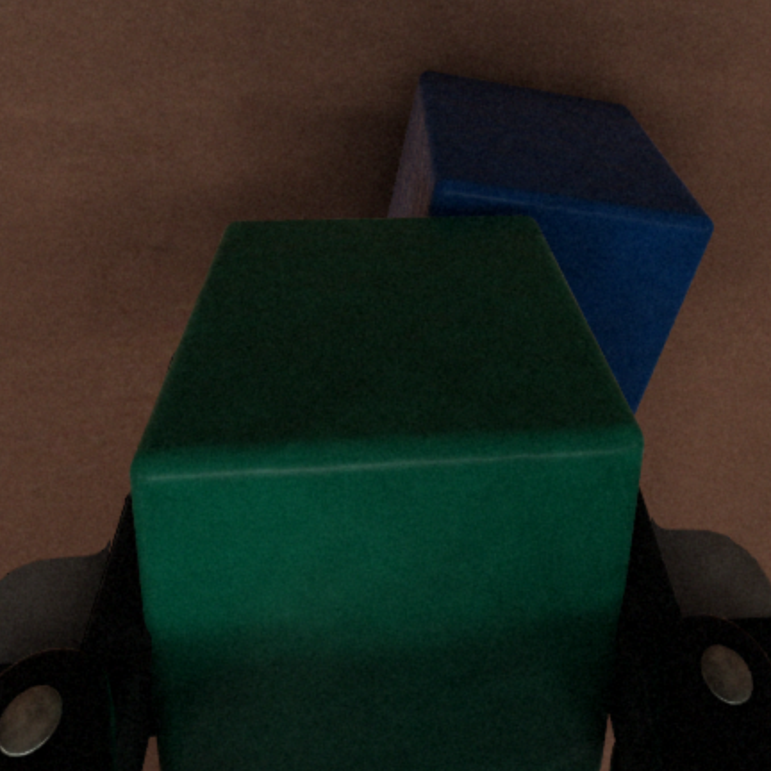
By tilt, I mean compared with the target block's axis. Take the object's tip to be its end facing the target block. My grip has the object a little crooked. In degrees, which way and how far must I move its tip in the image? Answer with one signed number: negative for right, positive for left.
-2°
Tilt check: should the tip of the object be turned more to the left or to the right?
right
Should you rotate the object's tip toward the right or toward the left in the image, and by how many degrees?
Toward the right, 2°
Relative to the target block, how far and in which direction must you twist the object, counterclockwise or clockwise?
Twist it 10° clockwise.
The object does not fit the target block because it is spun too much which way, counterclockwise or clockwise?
counterclockwise
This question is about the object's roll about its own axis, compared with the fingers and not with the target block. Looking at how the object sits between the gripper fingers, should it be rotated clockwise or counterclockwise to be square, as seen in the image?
Clockwise
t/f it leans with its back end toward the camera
true
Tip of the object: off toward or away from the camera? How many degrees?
Away, 7°
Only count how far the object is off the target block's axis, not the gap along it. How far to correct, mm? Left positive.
-29 mm
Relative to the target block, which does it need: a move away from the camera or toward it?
away
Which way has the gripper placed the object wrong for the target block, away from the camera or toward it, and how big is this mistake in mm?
Toward the camera, 4 mm.
